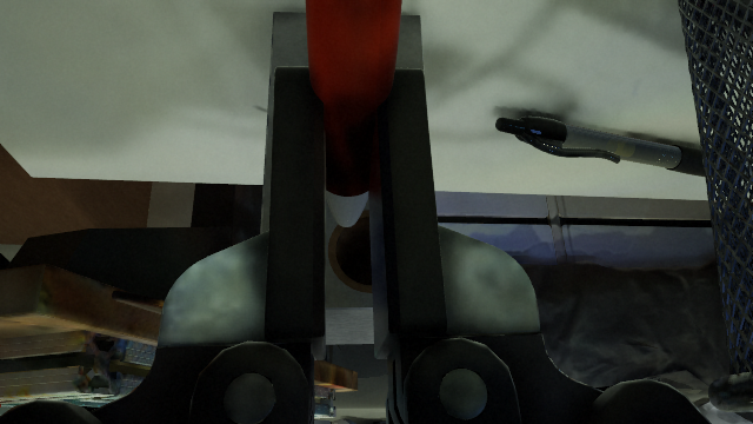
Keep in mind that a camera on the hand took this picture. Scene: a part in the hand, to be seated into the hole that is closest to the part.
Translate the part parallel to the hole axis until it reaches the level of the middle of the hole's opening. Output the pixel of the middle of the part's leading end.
(345, 256)
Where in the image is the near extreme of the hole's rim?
(368, 285)
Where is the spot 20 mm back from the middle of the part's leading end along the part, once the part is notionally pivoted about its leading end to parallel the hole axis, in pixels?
(347, 171)
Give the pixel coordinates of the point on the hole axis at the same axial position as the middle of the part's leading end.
(378, 211)
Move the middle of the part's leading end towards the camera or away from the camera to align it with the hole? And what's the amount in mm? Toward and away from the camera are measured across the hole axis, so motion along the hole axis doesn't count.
2.3 mm away
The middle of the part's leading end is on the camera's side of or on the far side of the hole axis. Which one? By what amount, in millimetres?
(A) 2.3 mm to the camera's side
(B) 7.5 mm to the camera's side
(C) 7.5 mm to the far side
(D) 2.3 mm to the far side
A
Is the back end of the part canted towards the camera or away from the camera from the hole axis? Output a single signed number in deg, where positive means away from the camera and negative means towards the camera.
9
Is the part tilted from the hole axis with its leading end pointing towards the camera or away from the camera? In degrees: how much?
9° towards
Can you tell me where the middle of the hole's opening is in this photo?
(371, 250)
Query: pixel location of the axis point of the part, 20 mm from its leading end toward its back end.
(348, 155)
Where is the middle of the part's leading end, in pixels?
(346, 218)
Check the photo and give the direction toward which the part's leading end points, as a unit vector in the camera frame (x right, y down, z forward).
[-0.06, 0.52, 0.85]
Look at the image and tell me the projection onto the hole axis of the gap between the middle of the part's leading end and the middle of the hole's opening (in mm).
23.8
